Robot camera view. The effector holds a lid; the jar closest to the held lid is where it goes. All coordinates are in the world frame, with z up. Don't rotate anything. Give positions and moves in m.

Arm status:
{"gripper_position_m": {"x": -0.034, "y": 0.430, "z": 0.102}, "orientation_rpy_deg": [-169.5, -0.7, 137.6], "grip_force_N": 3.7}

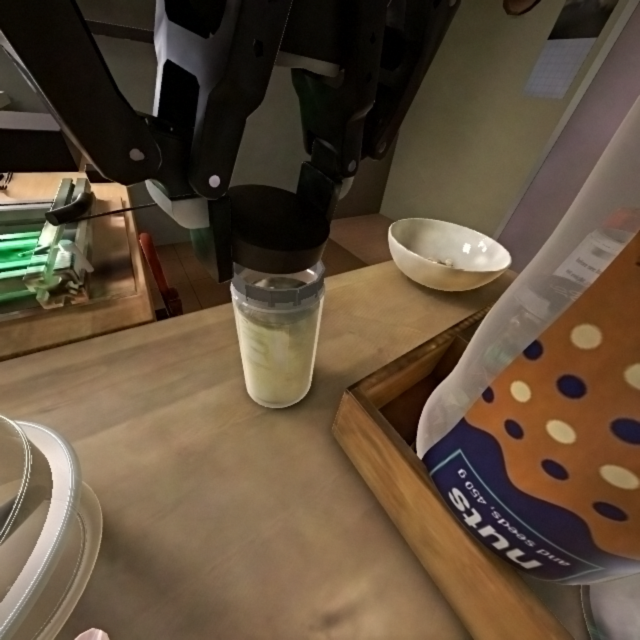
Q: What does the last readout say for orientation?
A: [-169.5, -0.7, 137.6]
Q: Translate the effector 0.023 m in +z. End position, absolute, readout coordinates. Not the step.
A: {"x": -0.034, "y": 0.430, "z": 0.125}
